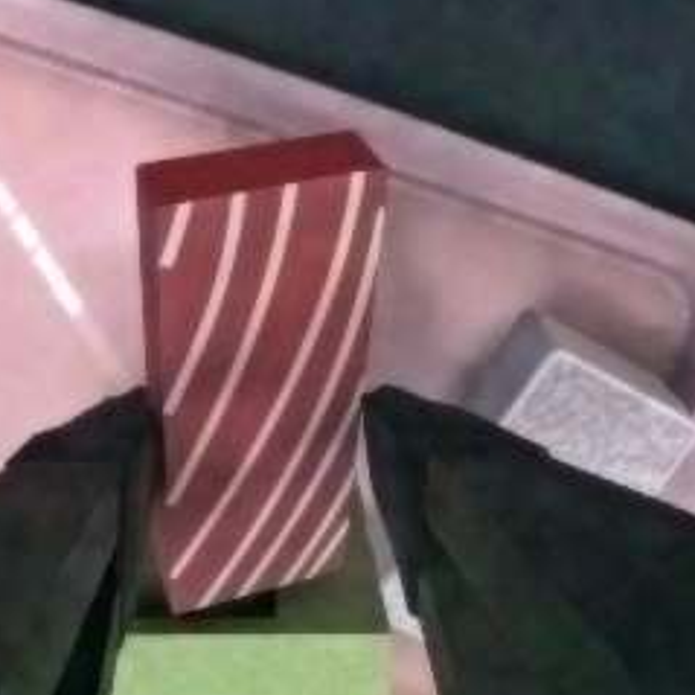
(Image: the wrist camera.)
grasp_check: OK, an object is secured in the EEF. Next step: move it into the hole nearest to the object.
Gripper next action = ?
Swing the object's rear end 17 degrees away from the camera, pivoting on its leading end. Turn it 18 degrees clockwise, as seen from its rear end. Move the object 10.3 mm left and 1.7 mm toward the camera. Then slide it straight in.
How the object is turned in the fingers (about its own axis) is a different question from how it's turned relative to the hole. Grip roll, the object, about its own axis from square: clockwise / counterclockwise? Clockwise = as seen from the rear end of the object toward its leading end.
Counterclockwise
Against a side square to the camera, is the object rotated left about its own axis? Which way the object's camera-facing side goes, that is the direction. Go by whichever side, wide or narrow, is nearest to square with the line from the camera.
No
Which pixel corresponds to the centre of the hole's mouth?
(183, 594)
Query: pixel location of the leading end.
(250, 568)
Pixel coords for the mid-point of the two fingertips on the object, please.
(258, 402)
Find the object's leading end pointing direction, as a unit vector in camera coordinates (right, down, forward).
[-0.02, 0.82, 0.57]
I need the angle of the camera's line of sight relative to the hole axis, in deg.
52 degrees
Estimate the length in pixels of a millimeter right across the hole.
6.5
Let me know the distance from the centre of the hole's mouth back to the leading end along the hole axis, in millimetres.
3.3 mm
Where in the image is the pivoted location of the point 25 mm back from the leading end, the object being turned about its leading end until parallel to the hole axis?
(250, 423)
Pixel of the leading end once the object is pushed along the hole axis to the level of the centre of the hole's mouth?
(249, 586)
